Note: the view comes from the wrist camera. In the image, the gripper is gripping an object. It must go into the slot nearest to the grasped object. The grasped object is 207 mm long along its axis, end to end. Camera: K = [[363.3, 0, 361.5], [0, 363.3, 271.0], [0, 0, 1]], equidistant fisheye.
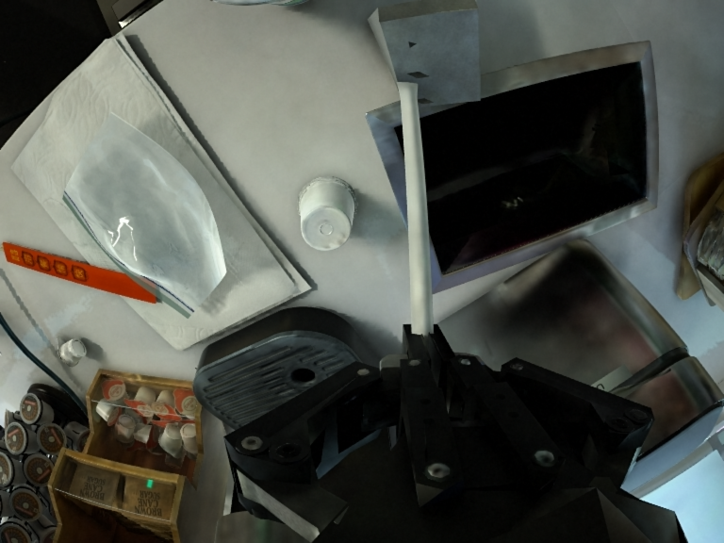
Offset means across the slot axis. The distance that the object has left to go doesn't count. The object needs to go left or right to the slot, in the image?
Right
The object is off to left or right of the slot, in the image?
Left
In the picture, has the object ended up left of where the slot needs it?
Yes
